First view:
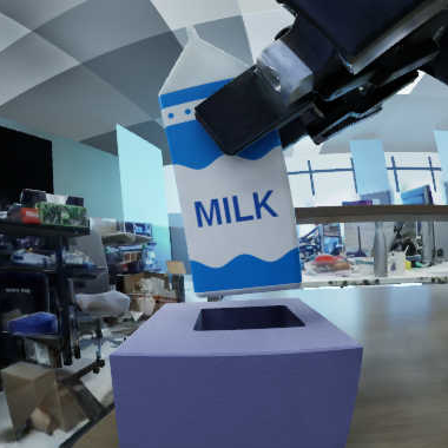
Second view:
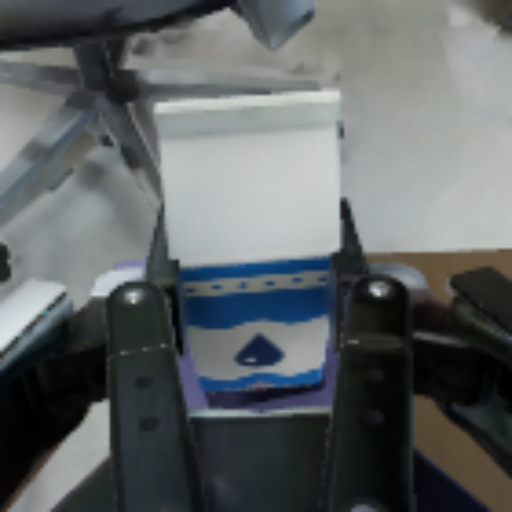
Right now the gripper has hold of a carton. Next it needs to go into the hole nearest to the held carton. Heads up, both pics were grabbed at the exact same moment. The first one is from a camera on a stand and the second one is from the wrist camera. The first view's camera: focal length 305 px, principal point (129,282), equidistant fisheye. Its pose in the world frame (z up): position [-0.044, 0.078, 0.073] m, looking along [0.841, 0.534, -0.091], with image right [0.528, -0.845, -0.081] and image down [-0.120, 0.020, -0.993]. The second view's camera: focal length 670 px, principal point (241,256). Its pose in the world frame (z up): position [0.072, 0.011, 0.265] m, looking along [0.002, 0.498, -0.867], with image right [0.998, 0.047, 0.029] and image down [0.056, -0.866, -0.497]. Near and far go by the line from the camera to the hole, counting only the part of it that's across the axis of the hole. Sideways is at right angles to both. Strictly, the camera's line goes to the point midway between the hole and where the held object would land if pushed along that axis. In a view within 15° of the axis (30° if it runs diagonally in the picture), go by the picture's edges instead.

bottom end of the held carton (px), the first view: (250,286)
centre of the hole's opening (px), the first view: (246,316)
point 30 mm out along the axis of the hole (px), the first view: (243,242)
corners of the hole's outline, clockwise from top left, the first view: (201,308), (285,304), (307,326), (192,331)
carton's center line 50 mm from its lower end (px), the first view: (231,163)
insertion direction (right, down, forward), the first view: [0.08, 0.99, 0.09]
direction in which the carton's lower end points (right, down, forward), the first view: [0.17, 0.98, 0.12]
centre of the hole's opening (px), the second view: (256,345)
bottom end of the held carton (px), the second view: (257,336)
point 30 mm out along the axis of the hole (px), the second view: (260,308)
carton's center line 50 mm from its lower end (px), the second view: (254,254)
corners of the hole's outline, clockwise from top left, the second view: (188,303), (298,284), (327,389), (208,412)
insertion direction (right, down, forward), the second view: [-0.03, 0.50, 0.87]
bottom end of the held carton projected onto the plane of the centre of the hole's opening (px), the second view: (256,350)
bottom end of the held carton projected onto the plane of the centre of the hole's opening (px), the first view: (251,316)
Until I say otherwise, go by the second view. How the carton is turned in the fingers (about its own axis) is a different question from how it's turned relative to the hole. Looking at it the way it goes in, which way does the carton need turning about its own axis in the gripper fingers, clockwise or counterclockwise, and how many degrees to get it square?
3° clockwise
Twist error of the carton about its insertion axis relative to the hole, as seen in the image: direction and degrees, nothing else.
clockwise 8°
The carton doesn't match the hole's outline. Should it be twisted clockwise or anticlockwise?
anticlockwise
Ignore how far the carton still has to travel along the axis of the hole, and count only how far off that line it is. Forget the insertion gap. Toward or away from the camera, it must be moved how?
Away from the camera
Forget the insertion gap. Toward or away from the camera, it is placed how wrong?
Too much toward the camera
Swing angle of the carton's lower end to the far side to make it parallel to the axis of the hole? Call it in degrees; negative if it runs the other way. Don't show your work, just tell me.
3
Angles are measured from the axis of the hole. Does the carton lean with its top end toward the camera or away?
away
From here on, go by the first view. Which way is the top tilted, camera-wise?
Toward the camera.
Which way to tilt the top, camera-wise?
Away from the camera.
